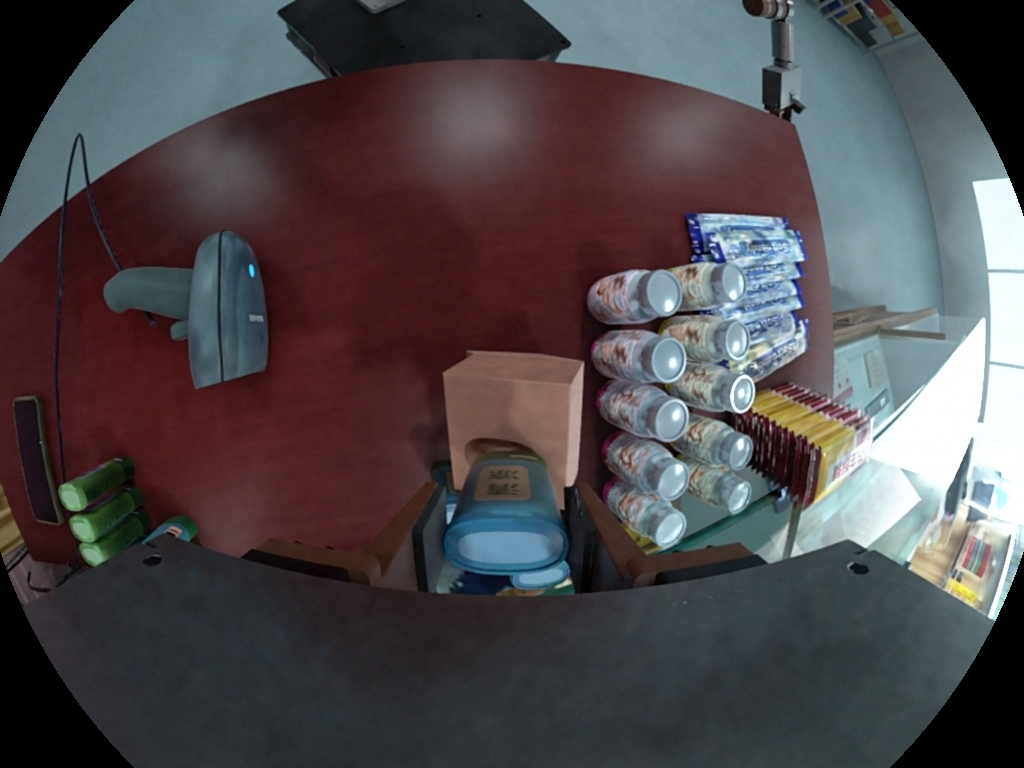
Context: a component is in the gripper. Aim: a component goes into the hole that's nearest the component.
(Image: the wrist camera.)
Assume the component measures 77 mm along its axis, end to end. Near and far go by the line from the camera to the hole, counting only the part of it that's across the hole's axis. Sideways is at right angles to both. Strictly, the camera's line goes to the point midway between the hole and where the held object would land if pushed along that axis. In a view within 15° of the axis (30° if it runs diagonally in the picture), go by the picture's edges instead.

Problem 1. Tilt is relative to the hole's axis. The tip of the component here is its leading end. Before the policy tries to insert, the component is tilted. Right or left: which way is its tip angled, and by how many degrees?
Left, 9 degrees
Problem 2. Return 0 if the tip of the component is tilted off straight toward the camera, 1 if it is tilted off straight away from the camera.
1
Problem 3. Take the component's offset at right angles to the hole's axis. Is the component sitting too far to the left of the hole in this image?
No
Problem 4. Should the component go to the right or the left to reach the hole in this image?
The left
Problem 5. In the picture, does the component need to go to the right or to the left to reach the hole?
It needs to go to the left.
